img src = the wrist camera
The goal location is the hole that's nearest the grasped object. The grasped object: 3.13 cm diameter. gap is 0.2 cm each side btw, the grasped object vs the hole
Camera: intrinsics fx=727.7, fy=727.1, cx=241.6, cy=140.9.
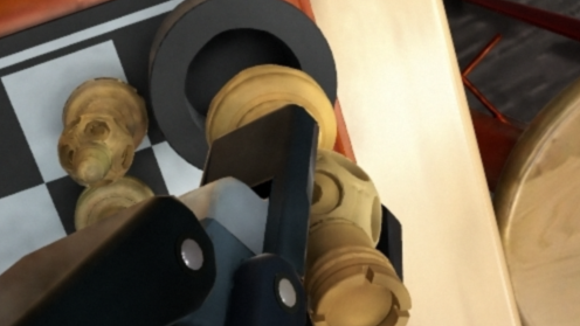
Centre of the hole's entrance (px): (244, 88)
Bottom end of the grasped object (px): (267, 122)
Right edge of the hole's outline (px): (304, 87)
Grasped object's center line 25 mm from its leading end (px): (290, 167)
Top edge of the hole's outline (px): (245, 27)
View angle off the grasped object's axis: 26°
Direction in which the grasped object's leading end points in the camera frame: [-0.17, -0.41, 0.90]

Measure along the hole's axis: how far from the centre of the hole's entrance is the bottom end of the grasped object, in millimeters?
Can't tell exactly when looking along the axis: about 25 to 48 mm. A look from the side would settle it.
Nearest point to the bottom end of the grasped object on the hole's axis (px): (263, 113)
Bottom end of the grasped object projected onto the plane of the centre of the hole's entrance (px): (248, 96)

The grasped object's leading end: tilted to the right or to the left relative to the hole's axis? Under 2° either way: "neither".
Left

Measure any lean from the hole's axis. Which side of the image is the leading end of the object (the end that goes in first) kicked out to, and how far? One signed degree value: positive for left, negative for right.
3°

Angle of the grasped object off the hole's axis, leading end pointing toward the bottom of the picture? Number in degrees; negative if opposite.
-10

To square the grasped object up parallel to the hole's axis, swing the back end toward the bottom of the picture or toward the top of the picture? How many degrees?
10° up

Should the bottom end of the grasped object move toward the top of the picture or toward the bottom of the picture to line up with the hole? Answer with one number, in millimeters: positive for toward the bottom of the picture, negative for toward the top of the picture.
-2.4

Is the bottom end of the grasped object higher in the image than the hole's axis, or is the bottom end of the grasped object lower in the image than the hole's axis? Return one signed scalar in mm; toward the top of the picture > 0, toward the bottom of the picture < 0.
-2.4

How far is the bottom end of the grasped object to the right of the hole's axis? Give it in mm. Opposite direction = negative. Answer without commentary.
1.1

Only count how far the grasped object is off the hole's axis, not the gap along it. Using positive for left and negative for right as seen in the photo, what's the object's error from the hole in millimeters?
-1.1 mm
